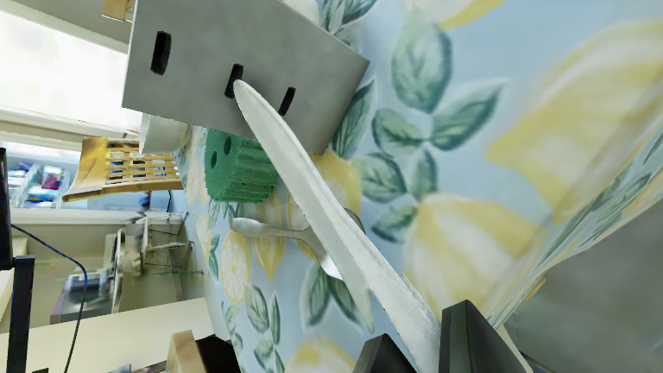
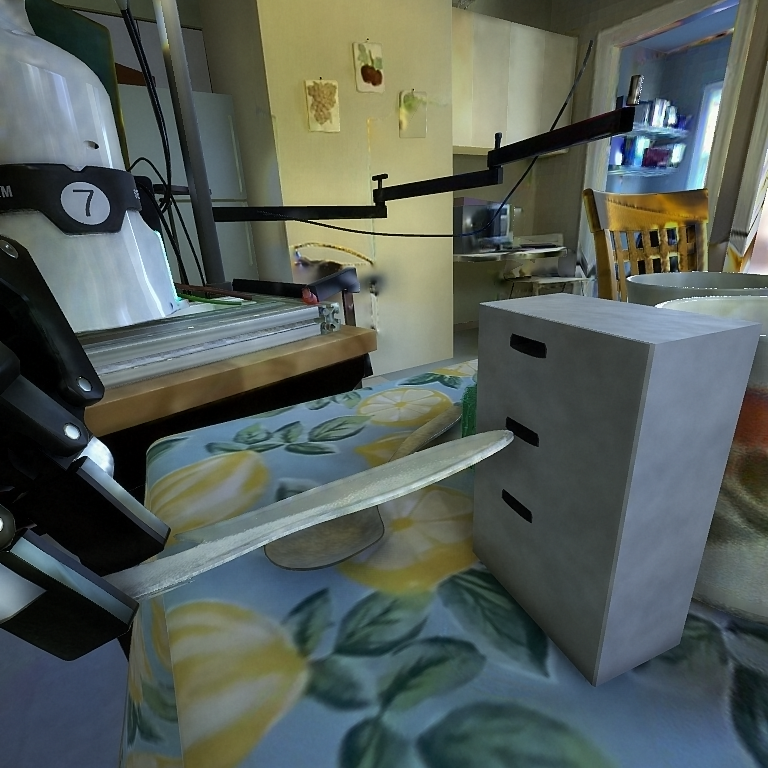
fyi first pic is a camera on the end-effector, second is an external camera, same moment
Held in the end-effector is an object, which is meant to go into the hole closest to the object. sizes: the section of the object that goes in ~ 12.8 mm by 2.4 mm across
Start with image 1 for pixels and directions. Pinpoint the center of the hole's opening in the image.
(234, 81)

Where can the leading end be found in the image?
(235, 81)

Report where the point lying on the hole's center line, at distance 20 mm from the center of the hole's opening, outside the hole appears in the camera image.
(246, 98)

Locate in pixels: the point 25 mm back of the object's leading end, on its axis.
(261, 118)

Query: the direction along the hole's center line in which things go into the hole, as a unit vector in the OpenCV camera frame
[-0.48, -0.61, 0.63]

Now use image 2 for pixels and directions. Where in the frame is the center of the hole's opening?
(521, 431)

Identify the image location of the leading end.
(512, 433)

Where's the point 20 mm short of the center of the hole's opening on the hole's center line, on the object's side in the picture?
(468, 445)

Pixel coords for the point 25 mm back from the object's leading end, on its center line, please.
(439, 461)

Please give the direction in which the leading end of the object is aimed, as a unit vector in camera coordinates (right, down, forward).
[0.93, -0.35, 0.06]

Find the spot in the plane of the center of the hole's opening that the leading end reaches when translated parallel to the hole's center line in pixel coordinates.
(523, 430)

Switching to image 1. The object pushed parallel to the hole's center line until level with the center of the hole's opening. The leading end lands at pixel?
(232, 78)

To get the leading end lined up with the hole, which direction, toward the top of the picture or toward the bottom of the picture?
down

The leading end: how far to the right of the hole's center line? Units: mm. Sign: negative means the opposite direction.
0

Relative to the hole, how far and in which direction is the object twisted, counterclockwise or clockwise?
It's twisted 8° clockwise.

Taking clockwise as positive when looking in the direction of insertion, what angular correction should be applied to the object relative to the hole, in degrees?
-8°

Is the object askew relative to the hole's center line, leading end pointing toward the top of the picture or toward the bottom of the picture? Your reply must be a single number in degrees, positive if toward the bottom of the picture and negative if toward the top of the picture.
-17

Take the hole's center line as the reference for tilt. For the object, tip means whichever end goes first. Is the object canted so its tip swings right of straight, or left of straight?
Left
